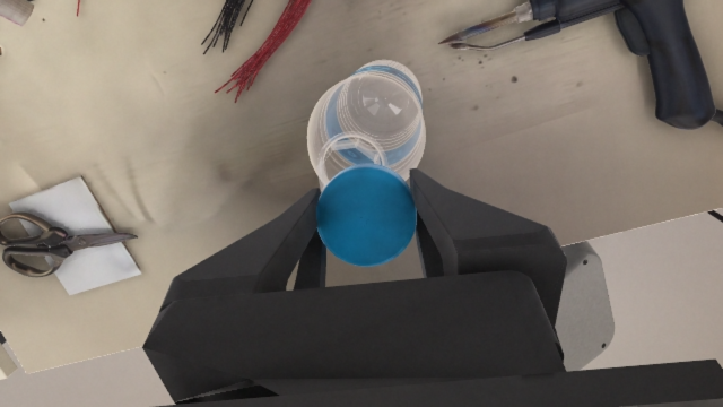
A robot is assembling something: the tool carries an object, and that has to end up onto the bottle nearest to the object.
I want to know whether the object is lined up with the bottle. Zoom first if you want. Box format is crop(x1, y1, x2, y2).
crop(290, 100, 510, 320)
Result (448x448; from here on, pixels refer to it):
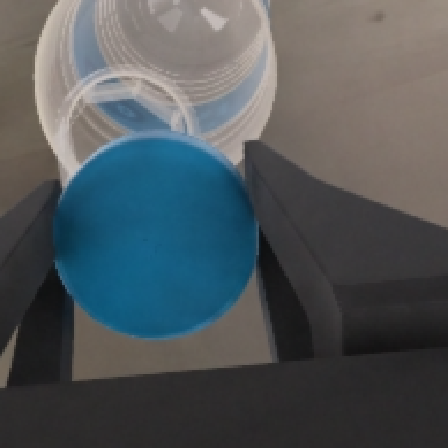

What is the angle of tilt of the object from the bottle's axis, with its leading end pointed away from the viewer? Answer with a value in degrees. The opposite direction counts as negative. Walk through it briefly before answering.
If it were straight, the object would be seen about 22° from end-on
It's seen about 11° from end-on
Its rear end leans 22 - 11 = 11° toward the viewer, so its leading end points away from the viewer
Answer: 11

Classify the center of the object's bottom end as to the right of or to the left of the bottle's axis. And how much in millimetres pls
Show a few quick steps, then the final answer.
Leading end at (158, 225), bottle at (118, 154)
Gap along the axis ≈ 33.0 mm
Pushed straight on, it lands at (174, 165)
Its miss has a component of 55.9 px to the right
Scale that way ≈ 4.99 px/mm
Offset = 55.9 / 4.99 = 11.2 mm
Answer: right, 11.2 mm
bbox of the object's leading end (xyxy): [62, 129, 255, 318]
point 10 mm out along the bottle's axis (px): (111, 170)
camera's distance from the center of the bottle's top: 19.4 cm
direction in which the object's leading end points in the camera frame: [0.06, -0.17, 0.98]
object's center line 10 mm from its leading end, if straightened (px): (151, 248)
